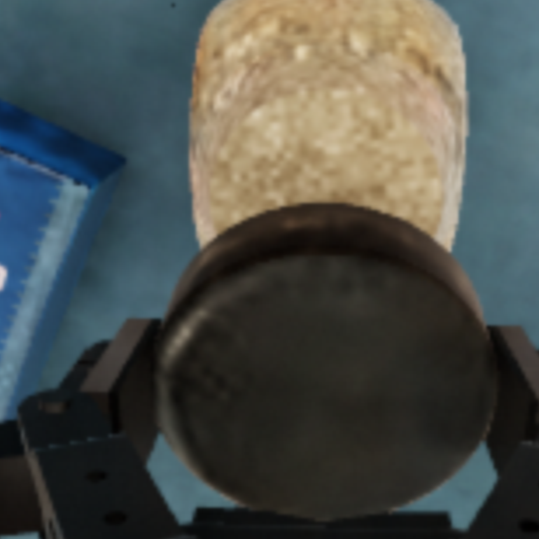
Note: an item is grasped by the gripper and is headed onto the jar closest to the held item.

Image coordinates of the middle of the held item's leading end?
(324, 347)
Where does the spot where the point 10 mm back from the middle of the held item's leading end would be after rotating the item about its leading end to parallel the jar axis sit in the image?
(323, 375)
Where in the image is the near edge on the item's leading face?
(328, 201)
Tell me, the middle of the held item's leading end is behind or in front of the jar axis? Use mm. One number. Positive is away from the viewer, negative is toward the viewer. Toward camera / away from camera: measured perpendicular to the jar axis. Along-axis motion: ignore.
18.6
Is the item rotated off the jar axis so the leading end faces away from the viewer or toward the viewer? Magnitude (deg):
2.8° toward
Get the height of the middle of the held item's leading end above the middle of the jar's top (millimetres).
32.1
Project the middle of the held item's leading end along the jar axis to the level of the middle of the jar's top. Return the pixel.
(326, 275)
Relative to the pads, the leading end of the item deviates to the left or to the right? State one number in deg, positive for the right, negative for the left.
0.2
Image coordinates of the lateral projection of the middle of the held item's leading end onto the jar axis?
(324, 266)
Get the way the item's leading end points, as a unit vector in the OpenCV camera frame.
[0.04, -0.50, 0.86]
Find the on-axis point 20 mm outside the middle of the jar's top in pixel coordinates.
(325, 240)
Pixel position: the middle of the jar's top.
(326, 203)
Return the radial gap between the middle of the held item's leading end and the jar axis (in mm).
18.6
